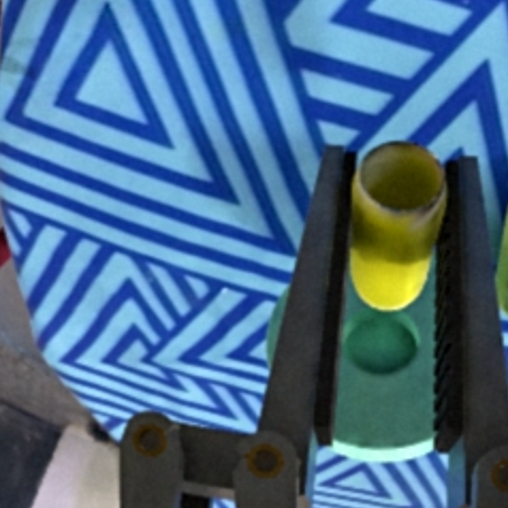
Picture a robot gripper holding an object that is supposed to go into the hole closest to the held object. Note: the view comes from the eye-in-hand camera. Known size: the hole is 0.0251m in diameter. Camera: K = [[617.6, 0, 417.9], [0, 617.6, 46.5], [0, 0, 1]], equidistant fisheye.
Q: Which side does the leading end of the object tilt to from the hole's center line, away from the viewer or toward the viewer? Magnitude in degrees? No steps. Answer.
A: 5° away
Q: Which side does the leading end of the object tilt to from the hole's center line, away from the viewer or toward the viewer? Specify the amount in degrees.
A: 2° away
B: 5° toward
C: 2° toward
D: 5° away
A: D
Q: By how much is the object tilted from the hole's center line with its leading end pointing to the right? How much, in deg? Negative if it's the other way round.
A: -3
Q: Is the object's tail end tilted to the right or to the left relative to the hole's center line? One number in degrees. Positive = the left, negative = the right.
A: -3
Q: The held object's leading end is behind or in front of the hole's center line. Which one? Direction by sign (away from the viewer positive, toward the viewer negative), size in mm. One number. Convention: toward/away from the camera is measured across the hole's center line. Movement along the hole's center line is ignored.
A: 6
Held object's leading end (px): (387, 280)
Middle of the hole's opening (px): (380, 339)
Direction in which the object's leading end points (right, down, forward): [-0.09, 0.70, 0.71]
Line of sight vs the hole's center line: 22°
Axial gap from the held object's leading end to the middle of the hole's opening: 32 mm
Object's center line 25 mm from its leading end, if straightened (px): (387, 236)
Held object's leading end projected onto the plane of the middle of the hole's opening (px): (387, 324)
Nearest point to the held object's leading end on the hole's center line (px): (379, 297)
